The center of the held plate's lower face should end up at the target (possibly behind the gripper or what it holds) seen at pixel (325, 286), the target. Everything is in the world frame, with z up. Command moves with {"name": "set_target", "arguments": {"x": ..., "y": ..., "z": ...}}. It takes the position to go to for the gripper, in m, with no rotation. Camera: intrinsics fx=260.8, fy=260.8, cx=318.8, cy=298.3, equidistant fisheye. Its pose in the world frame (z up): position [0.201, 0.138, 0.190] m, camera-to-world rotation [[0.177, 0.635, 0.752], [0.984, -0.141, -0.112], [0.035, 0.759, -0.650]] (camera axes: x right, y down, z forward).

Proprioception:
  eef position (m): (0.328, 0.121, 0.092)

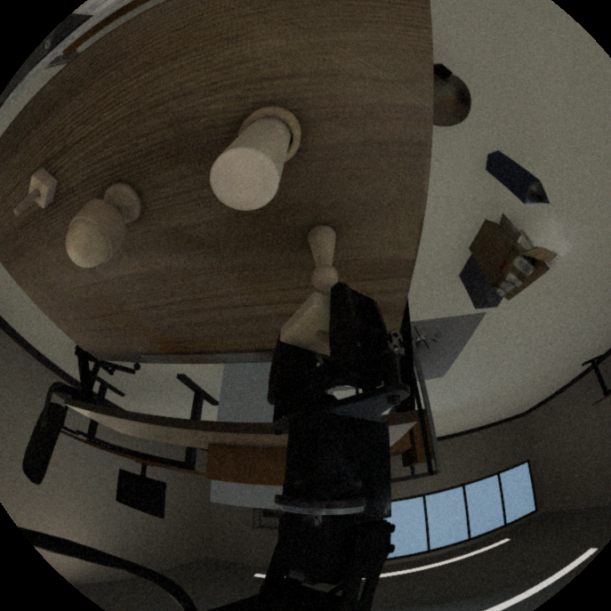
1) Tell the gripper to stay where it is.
{"name": "set_target", "arguments": {"x": 0.328, "y": 0.121, "z": 0.092}}
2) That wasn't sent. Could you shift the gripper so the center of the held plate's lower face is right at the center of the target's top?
{"name": "set_target", "arguments": {"x": 0.334, "y": 0.120, "z": 0.056}}
